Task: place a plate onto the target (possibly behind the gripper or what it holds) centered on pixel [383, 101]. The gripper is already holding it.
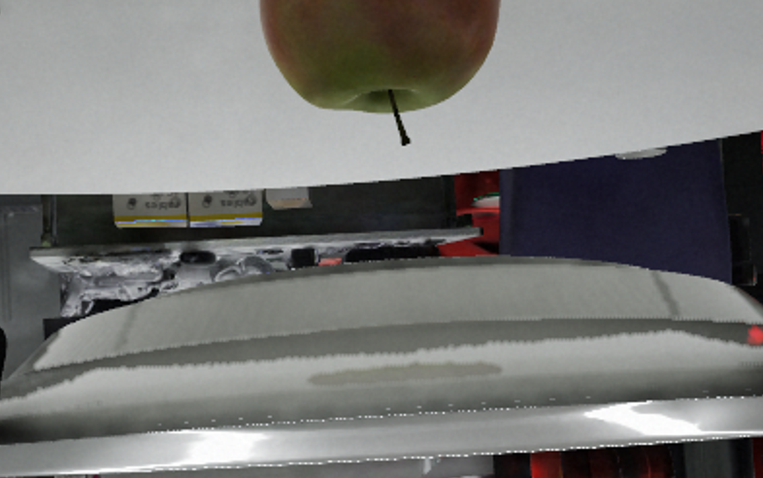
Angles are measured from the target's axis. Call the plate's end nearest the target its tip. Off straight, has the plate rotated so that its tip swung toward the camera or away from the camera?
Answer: Away from the camera
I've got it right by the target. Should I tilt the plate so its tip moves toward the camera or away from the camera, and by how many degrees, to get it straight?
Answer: Tip toward the camera, 12°
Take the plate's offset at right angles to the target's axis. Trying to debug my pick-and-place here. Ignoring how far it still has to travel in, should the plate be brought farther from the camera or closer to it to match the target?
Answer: Farther
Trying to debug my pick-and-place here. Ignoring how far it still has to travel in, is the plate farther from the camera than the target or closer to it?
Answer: Closer
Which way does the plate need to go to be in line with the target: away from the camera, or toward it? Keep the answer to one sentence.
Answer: It needs to go away from the camera.
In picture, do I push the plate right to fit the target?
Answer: Yes
